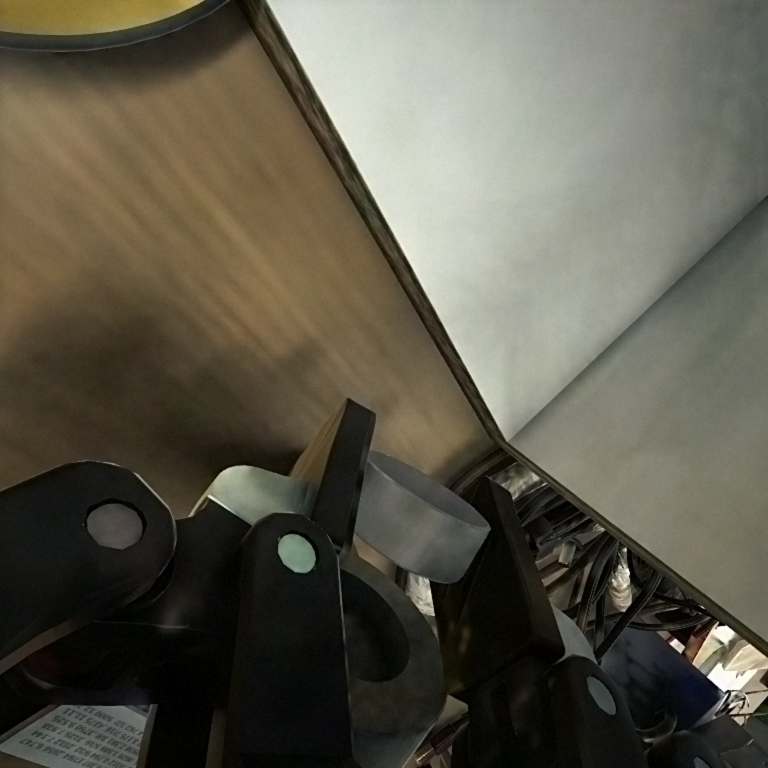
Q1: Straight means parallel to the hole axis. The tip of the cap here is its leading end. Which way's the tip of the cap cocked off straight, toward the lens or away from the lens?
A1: Toward
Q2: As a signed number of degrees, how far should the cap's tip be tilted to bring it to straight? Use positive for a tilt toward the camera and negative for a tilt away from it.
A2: -7°
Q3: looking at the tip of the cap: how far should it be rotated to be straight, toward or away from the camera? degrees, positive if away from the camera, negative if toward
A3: +7°
